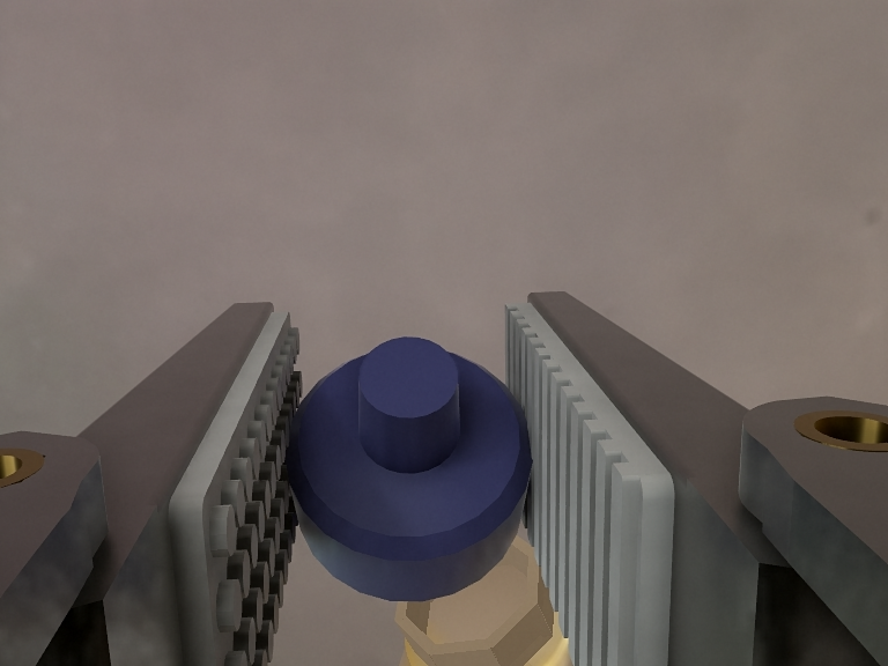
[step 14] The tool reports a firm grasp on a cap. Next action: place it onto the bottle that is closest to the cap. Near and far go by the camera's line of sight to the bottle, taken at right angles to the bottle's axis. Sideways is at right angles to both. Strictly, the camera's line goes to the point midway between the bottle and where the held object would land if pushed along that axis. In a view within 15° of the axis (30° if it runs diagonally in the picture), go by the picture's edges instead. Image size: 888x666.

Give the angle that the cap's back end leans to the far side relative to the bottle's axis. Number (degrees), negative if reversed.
-23

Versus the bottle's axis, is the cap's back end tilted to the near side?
yes

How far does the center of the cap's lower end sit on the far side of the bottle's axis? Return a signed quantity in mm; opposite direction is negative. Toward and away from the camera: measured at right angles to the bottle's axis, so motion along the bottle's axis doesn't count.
-2.4

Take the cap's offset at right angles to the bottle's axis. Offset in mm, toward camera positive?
2.4 mm

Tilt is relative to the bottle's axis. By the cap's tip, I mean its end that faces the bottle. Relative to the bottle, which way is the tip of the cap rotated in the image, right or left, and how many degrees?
Left, 13 degrees

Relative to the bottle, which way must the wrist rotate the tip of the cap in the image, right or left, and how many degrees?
Right, 13 degrees
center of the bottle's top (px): (467, 585)
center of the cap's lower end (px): (410, 491)
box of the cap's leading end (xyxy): [295, 397, 523, 601]
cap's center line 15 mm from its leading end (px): (409, 417)
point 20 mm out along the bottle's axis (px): (409, 478)
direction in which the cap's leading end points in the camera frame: [-0.02, 0.62, 0.79]
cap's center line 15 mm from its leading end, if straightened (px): (356, 392)
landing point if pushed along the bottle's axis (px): (470, 601)
